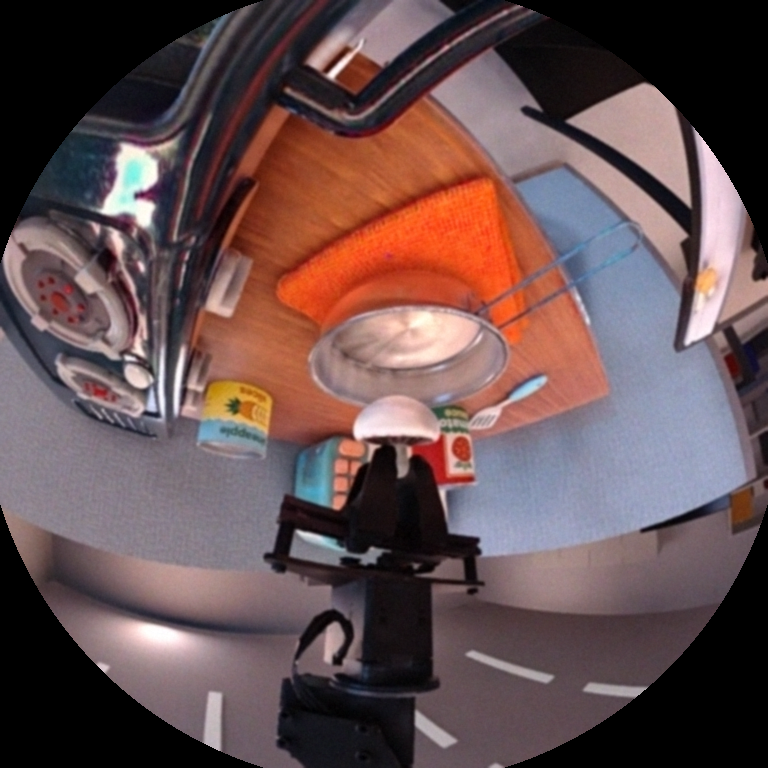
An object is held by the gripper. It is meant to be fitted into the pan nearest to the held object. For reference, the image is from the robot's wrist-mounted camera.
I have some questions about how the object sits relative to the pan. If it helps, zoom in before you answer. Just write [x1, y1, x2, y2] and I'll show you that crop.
[260, 240, 560, 540]
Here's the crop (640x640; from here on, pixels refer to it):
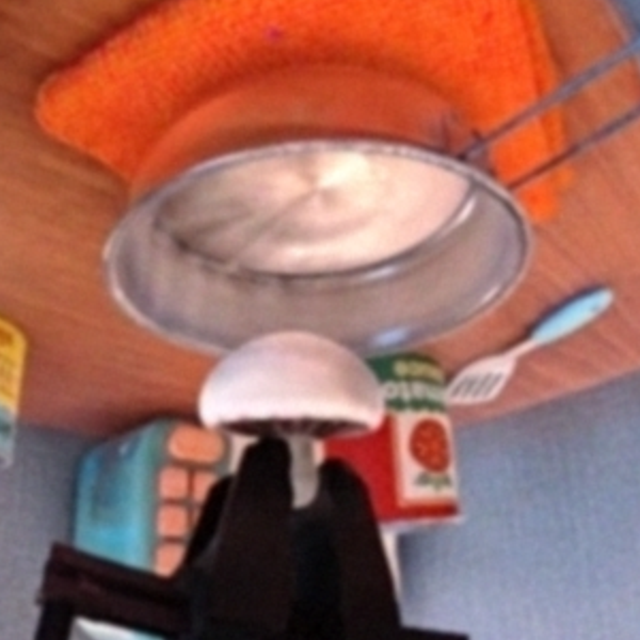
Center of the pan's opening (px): x=316, y=287
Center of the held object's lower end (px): x=292, y=334
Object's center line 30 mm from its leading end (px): x=291, y=453
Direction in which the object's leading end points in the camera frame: [0.02, -0.94, 0.33]
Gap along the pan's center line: 4.6 mm
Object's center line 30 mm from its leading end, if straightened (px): x=297, y=450
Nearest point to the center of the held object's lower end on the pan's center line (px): x=317, y=305
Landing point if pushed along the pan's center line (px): x=291, y=318

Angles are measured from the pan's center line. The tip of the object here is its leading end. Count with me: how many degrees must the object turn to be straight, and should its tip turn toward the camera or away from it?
7 degrees, away from the camera.

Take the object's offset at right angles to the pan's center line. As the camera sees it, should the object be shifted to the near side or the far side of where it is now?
the near side

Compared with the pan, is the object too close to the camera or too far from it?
Too far

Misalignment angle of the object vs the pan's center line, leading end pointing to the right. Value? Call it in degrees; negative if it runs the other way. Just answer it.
3

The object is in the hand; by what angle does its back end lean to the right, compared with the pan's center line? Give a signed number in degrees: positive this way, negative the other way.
-3
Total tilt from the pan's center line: 7°
